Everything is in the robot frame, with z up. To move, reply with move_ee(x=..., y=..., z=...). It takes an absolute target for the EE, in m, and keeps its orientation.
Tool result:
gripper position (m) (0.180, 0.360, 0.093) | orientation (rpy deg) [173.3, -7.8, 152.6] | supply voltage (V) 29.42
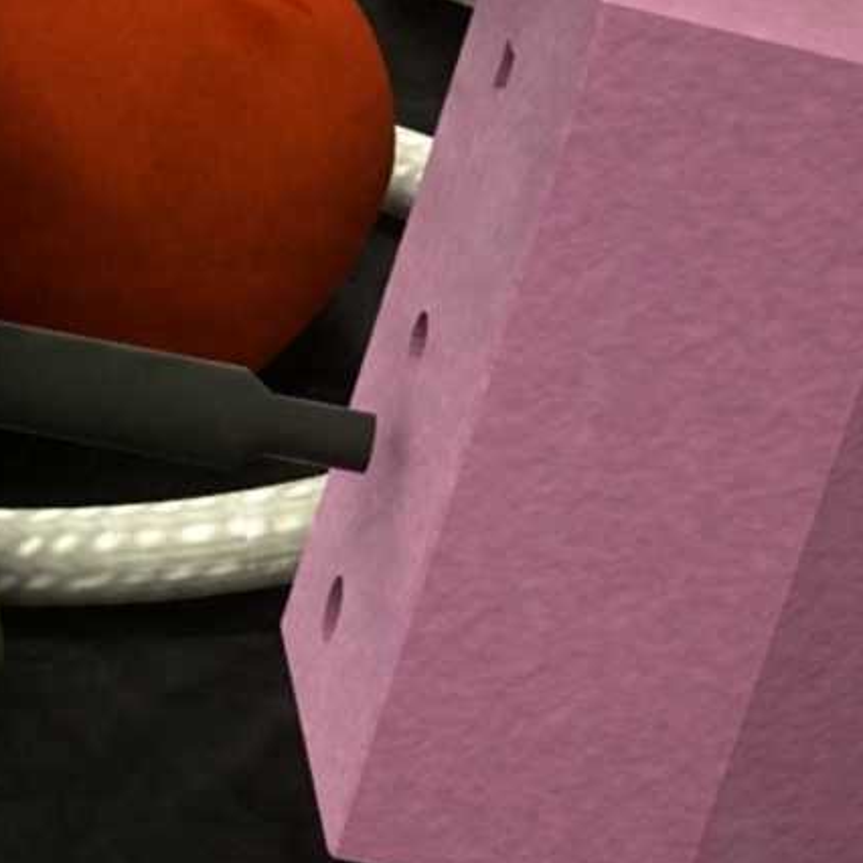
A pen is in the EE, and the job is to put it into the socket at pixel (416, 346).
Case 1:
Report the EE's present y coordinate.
0.360
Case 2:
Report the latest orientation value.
[173.3, -7.8, 152.6]
